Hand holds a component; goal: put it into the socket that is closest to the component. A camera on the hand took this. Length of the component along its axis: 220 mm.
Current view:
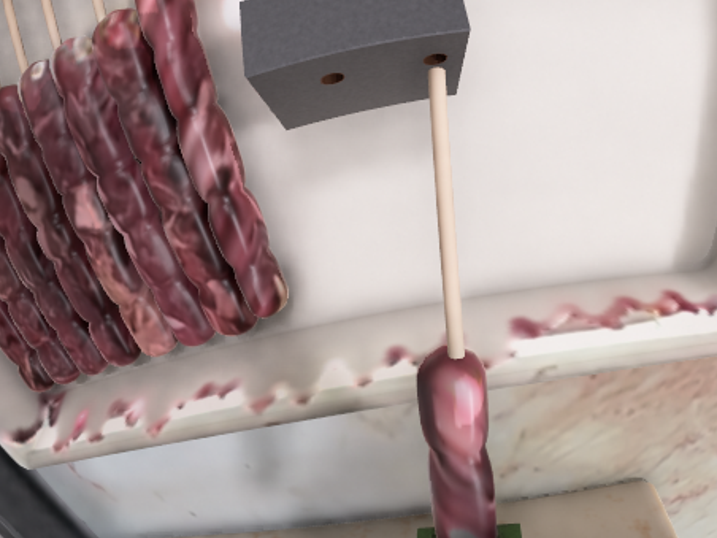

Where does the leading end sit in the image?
[436, 69]
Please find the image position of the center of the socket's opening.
[435, 59]
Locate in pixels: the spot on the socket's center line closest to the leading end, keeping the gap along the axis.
[437, 69]
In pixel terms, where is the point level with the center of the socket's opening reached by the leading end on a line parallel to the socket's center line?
[433, 59]
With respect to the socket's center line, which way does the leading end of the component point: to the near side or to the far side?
near side
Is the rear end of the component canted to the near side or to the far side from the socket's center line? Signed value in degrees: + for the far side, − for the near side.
5.4
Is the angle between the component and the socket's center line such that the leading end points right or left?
right
